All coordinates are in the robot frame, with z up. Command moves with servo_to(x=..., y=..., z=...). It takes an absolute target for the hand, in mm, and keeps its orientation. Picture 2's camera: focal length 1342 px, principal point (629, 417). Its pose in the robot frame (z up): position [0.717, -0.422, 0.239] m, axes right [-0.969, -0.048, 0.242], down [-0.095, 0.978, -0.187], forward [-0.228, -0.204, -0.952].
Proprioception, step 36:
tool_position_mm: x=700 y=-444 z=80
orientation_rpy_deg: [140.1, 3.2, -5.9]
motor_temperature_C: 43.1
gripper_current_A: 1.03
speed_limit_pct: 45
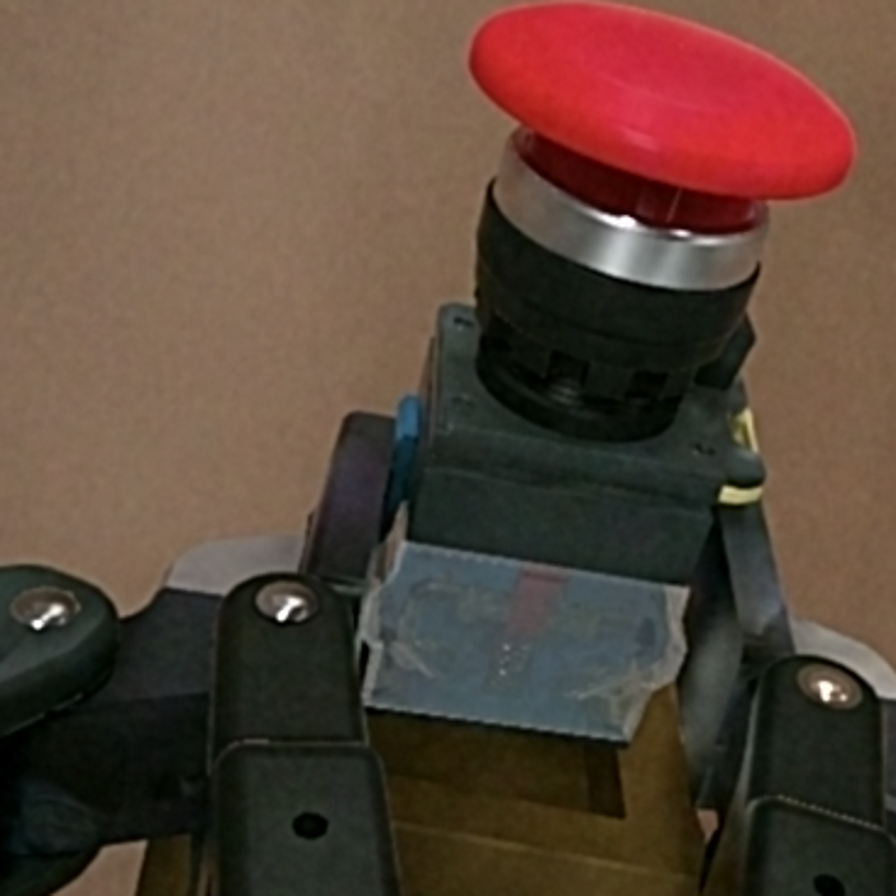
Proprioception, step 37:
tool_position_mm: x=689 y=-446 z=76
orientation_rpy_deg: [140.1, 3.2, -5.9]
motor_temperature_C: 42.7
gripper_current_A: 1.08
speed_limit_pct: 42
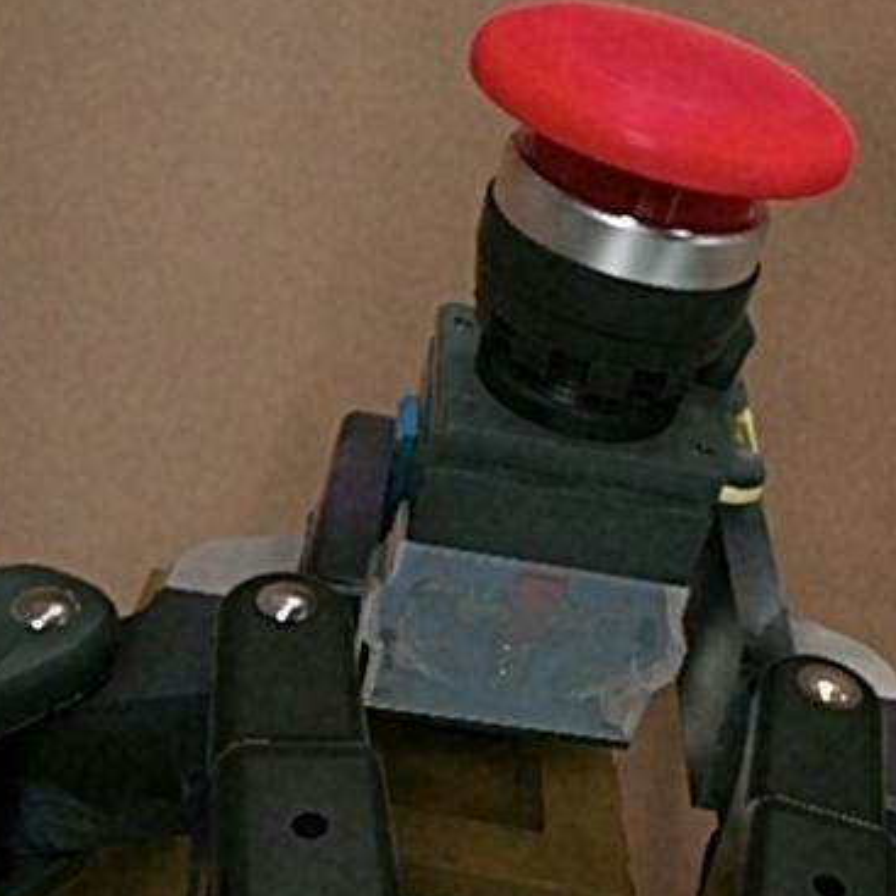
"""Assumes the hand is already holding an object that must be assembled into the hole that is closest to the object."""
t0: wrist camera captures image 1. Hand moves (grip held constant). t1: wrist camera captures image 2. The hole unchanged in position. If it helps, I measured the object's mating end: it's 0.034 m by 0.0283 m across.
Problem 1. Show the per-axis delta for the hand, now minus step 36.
x=-11 y=-2 z=-4
